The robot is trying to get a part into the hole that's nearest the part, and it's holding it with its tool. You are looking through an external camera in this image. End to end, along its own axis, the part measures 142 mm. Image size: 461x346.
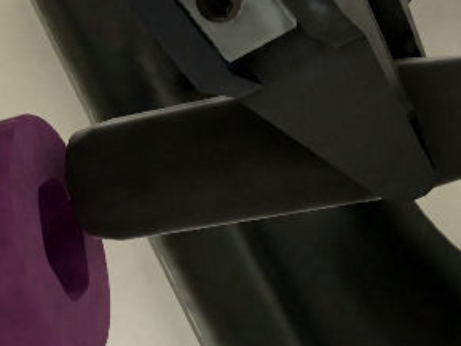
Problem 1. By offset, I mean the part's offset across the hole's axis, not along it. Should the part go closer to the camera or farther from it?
Closer

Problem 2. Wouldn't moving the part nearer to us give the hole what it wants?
Yes

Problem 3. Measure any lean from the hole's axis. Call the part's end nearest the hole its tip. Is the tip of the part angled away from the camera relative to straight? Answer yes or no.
yes

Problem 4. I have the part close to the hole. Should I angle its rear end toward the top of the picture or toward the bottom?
Top

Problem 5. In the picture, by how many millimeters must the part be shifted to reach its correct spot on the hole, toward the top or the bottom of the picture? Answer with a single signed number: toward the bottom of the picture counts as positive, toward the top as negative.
+7 mm

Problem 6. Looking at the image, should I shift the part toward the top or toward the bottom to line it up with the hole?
Shift it toward the bottom of the image.
